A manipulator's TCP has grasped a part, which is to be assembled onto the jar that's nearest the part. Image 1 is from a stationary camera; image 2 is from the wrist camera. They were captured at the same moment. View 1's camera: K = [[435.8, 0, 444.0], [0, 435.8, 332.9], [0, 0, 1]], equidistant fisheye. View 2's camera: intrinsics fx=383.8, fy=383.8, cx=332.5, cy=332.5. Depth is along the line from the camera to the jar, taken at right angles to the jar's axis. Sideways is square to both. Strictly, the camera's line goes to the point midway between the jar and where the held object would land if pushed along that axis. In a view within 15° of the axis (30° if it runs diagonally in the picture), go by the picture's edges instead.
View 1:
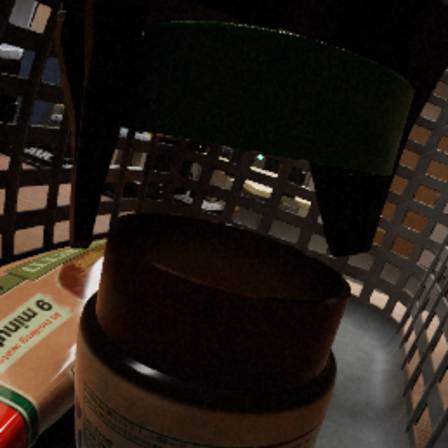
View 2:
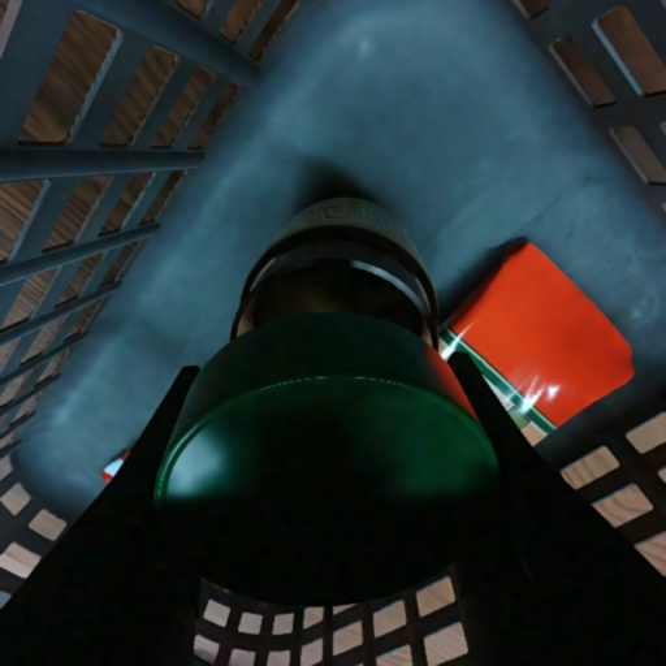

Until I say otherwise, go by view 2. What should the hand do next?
Swing the part's tail end 7.8 deg left, pivoting on its leading end. Shift the part 1.0 mm left and 6.5 mm to the near side. Then slide it straight on.
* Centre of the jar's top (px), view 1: (233, 249)
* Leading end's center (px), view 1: (255, 144)
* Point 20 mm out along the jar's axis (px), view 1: (260, 166)
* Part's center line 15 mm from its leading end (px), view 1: (272, 82)
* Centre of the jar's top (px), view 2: (332, 359)
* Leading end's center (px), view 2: (326, 437)
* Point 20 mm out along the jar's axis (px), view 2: (326, 403)
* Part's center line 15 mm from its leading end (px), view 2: (329, 490)
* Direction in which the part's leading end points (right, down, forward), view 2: [-0.06, -0.47, 0.88]
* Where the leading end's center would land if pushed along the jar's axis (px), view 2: (333, 378)
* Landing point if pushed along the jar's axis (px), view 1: (223, 241)
